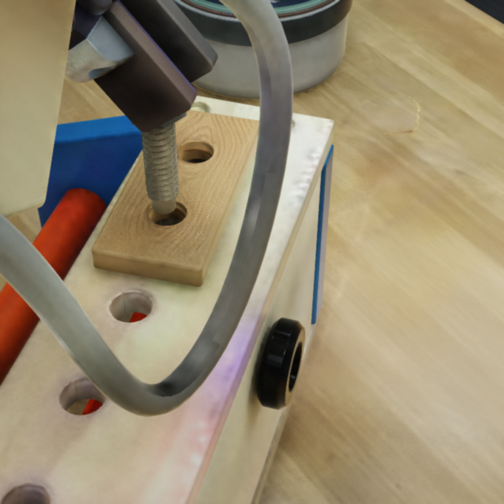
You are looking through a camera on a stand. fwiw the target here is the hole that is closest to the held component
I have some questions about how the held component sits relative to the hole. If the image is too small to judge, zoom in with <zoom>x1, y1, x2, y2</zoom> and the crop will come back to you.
<zoom>80, 100, 250, 270</zoom>
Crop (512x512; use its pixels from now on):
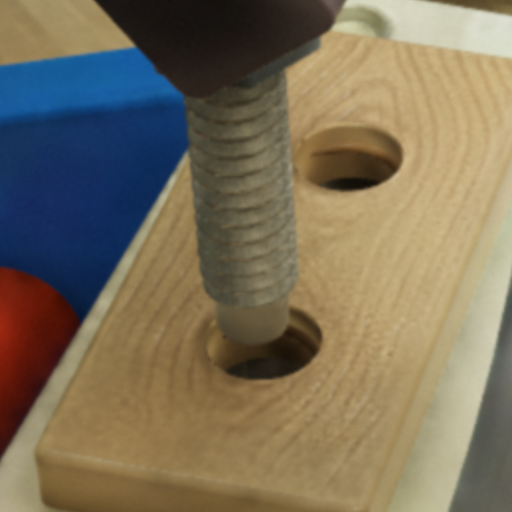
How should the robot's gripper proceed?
Shift the held component 1 mm right and 4 mm farther from the camera. Then guide it straight in.
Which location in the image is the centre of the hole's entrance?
(263,340)
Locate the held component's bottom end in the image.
(253,324)
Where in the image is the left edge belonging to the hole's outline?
(205,344)
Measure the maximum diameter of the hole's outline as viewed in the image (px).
114 px
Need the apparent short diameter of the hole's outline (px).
75 px
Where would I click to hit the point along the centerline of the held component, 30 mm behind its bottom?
(237,121)
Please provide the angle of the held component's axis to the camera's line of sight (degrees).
48.2 deg
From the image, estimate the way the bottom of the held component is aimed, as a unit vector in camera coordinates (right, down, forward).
[0.00, 0.71, 0.70]
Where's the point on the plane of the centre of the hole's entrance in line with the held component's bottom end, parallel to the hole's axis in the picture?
(256,363)
